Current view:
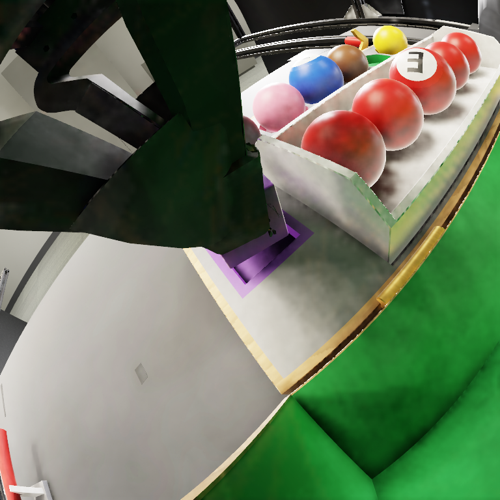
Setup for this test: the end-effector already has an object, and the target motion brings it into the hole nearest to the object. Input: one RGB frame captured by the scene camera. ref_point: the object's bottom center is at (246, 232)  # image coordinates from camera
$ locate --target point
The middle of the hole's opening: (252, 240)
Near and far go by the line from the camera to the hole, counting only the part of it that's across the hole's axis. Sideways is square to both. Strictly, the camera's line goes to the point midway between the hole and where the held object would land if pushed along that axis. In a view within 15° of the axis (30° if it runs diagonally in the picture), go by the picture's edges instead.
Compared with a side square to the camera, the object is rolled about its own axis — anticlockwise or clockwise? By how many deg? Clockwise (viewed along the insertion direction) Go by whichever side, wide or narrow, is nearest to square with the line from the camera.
6 degrees anticlockwise
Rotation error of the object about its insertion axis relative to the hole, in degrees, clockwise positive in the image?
+7
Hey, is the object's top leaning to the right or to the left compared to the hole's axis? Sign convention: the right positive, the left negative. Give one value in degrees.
+8
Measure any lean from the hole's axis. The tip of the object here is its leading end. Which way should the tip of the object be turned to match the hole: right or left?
Right
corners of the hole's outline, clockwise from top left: (212, 243), (259, 203), (300, 235), (244, 285)
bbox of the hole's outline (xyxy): [212, 203, 300, 285]
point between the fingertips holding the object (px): (245, 203)
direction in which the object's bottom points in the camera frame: [0.29, 0.57, 0.77]
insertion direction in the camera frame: [0.42, 0.51, 0.75]
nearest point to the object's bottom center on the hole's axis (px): (246, 231)
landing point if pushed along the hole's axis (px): (253, 240)
